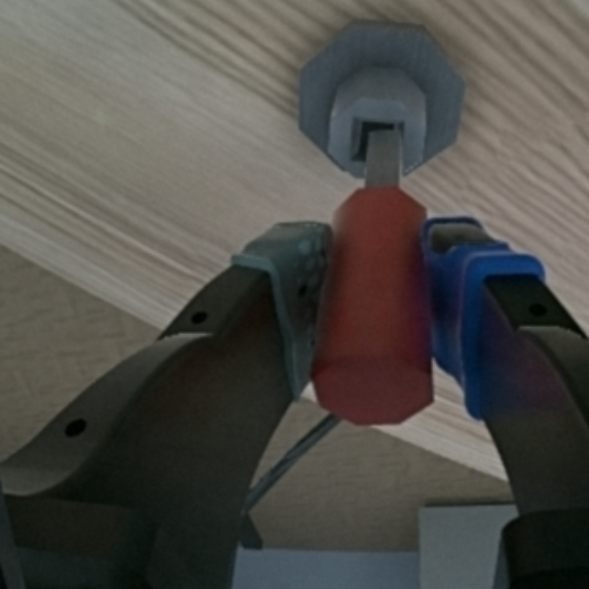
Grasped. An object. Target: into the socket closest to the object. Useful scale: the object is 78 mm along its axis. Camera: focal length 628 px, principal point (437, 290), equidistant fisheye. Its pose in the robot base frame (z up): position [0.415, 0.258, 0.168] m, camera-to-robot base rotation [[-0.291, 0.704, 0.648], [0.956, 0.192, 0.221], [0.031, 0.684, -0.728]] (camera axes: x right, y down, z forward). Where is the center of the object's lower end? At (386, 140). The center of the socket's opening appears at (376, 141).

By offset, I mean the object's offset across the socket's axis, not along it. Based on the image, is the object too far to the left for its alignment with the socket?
No
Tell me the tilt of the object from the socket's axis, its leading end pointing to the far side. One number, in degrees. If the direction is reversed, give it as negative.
-0.2
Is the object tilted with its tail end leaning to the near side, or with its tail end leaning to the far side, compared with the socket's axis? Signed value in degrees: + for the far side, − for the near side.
0.2
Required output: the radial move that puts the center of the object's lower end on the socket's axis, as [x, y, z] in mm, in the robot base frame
[2.0, -2.2, 0.0]
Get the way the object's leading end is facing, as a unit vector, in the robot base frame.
[0.00, 0.00, -1.00]
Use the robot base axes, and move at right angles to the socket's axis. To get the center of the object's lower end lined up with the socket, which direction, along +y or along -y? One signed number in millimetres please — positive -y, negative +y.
2.2
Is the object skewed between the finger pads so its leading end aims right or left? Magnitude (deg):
0.0 deg
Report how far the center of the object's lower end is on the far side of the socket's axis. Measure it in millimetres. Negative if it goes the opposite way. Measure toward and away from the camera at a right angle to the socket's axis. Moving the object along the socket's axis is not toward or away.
-1.6
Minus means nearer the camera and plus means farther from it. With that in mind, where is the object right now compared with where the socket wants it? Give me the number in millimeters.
-1.6 mm
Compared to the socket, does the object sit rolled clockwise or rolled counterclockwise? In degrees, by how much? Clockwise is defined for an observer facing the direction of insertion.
counterclockwise, 8.9 deg
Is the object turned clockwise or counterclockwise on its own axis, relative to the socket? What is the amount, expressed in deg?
counterclockwise, 8.9 deg
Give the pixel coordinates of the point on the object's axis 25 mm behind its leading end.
(382, 197)
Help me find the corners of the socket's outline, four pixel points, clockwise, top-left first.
(354, 118), (402, 122), (397, 163), (351, 159)
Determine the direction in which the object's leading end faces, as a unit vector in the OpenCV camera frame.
[-0.04, -0.69, 0.73]
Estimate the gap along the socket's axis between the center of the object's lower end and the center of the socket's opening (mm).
2.0 mm
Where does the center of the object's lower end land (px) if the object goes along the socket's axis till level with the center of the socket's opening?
(386, 136)
